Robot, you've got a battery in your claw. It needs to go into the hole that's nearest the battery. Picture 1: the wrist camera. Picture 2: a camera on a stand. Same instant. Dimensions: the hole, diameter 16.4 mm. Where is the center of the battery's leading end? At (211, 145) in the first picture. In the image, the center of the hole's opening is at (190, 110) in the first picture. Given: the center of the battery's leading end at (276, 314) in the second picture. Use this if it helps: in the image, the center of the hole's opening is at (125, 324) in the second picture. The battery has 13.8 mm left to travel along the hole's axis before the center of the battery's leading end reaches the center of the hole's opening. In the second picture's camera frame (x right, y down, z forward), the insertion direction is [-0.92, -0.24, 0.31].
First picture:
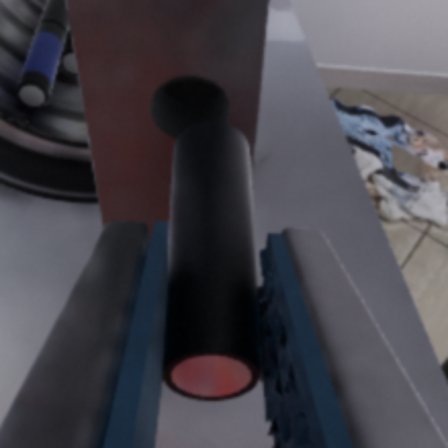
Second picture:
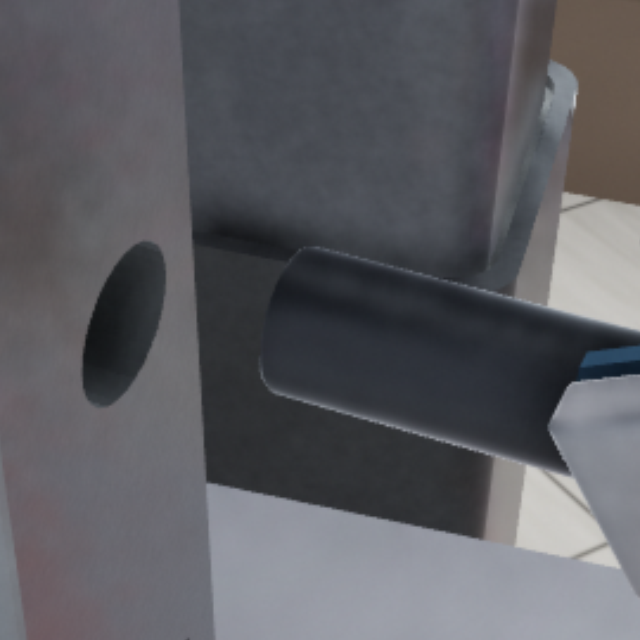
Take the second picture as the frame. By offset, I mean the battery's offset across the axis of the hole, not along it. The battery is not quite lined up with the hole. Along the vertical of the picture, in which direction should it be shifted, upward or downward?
Downward
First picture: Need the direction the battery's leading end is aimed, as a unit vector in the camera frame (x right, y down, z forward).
[0.00, -0.76, 0.65]
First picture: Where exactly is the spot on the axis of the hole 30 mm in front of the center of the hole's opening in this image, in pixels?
(184, 216)
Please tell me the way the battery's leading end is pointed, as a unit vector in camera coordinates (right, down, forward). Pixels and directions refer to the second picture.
[-0.93, -0.21, 0.31]
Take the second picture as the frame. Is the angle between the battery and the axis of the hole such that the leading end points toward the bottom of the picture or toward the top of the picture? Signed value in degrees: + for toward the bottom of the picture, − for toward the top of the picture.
2
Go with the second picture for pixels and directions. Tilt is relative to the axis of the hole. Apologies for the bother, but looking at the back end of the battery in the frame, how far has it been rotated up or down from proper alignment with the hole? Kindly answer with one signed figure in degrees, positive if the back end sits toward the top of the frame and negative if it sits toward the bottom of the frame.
+2°
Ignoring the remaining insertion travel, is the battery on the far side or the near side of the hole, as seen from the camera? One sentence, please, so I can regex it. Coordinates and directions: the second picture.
It is on the far side.
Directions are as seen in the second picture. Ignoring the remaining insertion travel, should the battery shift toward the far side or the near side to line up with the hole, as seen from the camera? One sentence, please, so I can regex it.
It should shift toward the near side.
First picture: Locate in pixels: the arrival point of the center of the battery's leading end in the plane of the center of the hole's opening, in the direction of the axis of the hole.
(212, 100)
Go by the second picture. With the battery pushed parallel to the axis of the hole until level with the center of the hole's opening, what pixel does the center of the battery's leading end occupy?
(146, 274)
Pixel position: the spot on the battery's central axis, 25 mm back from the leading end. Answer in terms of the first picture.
(211, 242)
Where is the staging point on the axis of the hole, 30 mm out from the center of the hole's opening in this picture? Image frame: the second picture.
(416, 416)
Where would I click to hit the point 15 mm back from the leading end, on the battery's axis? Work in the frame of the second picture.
(424, 354)
